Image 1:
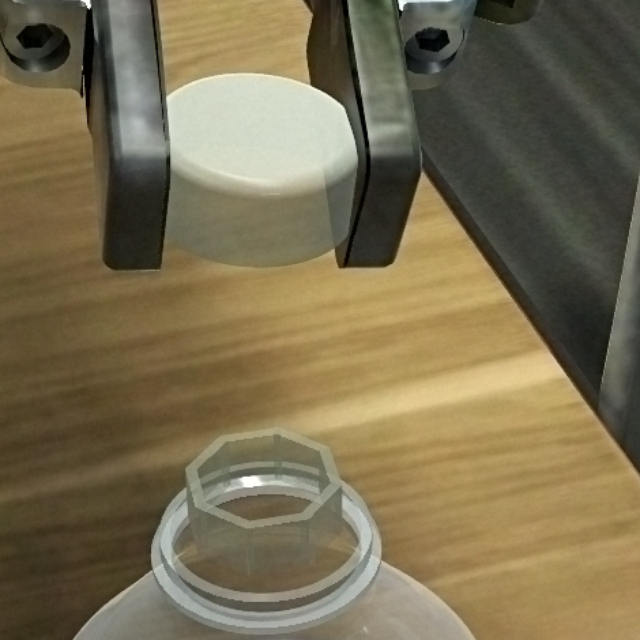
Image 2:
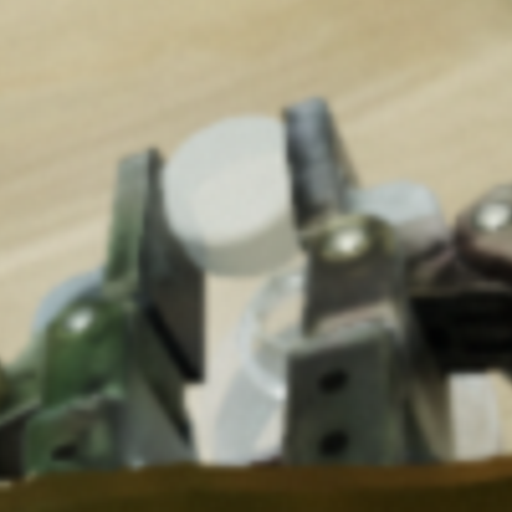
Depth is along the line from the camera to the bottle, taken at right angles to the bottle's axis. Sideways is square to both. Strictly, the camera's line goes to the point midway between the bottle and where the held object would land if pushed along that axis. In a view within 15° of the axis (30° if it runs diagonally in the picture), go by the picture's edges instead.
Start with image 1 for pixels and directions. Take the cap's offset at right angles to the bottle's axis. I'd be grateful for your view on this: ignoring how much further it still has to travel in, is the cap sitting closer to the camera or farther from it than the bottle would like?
farther
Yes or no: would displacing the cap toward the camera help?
Yes
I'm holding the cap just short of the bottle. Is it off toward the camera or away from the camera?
It's off away from the camera.
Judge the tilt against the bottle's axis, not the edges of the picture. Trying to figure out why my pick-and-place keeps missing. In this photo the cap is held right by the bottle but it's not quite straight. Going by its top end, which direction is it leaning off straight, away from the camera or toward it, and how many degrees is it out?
Toward the camera, 2°
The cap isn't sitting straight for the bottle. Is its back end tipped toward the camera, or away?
Toward
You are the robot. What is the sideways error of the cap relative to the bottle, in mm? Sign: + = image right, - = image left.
-0.6 mm
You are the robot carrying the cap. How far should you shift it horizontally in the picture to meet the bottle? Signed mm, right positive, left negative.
+0.6 mm
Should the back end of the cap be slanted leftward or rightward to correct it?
It should be slanted leftward.
